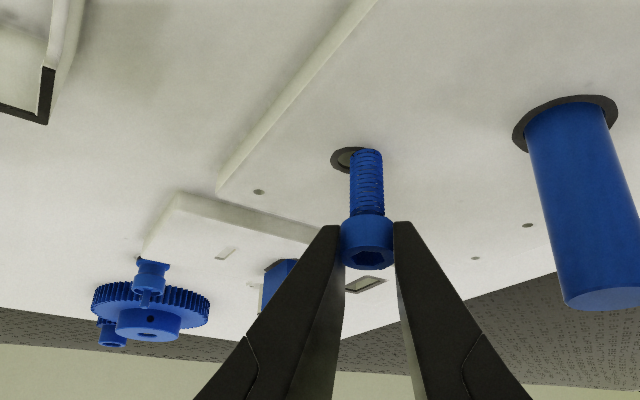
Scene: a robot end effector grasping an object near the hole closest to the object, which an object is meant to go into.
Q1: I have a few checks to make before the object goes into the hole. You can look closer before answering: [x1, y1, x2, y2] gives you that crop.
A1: [310, 120, 480, 290]
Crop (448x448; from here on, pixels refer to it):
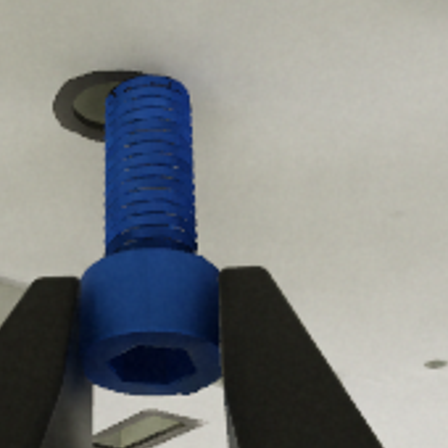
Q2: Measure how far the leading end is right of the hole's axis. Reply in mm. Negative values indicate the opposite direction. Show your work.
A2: Leading end at (147,101), hole at (117,107)
Gap along the axis ≈ 0.7 mm
Pushed straight in, it lands at (147,95)
Its miss has a component of 30.8 px right
Scale that way ≈ 10.27 px/mm
Offset = 30.8 / 10.27 = 3.0 mm
=> +3.0
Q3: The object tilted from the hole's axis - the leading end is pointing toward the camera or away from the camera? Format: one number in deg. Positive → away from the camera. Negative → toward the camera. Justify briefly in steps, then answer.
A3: If it were straight, the object would be seen about 56° from end-on
It's seen about 52° from end-on
Its tail end leans 56 - 52 = 4° toward the camera, so its leading end points away from the camera
=> +4
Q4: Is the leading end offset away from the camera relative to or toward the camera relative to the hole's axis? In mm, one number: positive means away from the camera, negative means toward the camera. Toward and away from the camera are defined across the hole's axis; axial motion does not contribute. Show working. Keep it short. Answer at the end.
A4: Leading end at (147,101), hole at (117,107)
Gap along the axis ≈ 0.7 mm
Pushed straight in, it lands at (147,95)
Its miss has a component of 11.5 px toward the camera
Scale that way ≈ 5.76 px/mm
Offset = 11.5 / 5.76 = 2.0 mm
=> -2.0
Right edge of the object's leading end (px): (191,100)
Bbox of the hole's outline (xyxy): [72, 82, 162, 132]
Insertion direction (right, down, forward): [0.03, -0.87, 0.49]
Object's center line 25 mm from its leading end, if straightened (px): (154,340)
